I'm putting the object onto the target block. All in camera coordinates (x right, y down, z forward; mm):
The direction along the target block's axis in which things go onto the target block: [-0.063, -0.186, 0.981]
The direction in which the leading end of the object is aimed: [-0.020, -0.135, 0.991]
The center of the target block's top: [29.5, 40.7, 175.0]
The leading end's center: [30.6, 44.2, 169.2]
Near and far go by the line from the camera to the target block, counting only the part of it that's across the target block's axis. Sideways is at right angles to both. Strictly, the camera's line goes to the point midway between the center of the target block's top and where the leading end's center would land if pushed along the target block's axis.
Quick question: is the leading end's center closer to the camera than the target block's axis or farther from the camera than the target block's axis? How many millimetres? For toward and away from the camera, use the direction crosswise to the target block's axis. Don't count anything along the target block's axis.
farther, 2 mm
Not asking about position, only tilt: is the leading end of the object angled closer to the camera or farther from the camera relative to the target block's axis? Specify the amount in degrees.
farther, 3.8°
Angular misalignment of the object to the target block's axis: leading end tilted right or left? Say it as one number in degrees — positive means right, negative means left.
0.7
